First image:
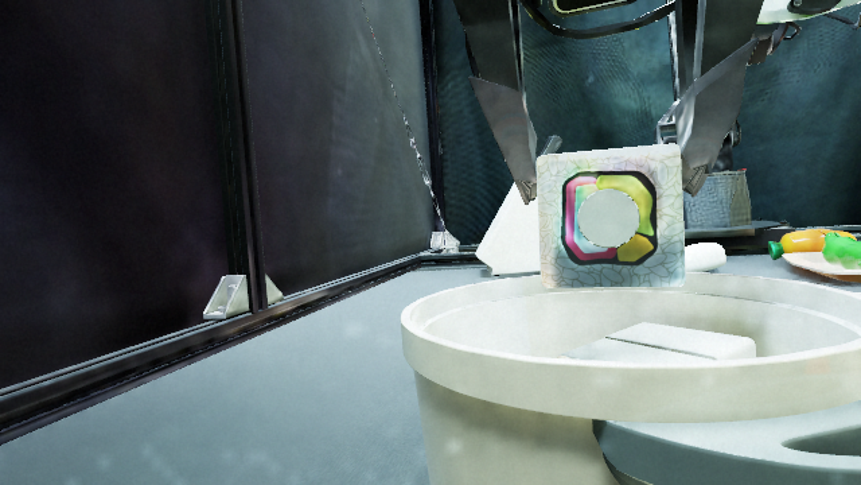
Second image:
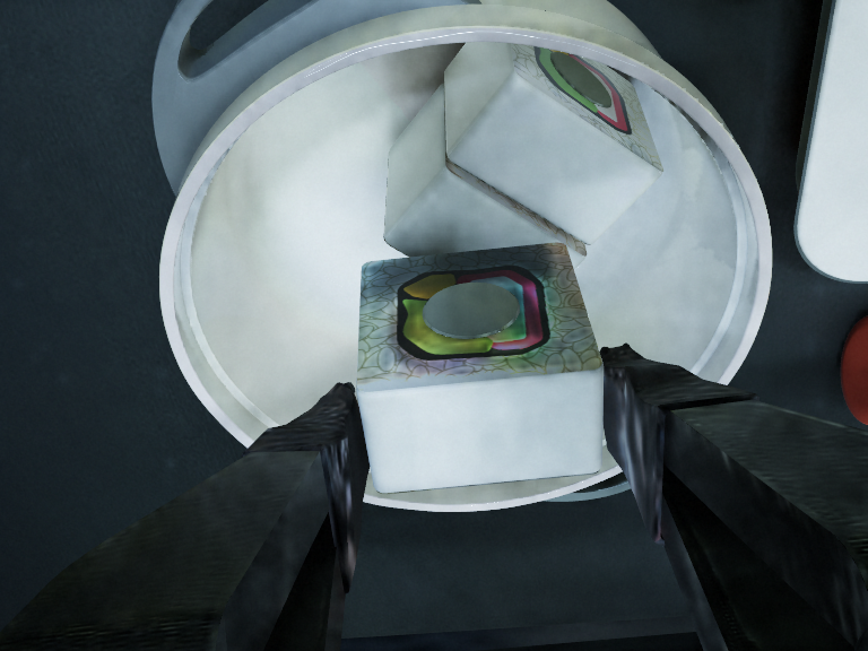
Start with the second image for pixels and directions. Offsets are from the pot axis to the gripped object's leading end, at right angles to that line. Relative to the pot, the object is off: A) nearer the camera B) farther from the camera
A
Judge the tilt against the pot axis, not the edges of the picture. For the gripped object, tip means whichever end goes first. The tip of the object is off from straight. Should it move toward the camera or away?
toward
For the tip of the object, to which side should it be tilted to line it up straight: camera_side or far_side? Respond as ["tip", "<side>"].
["tip", "camera_side"]
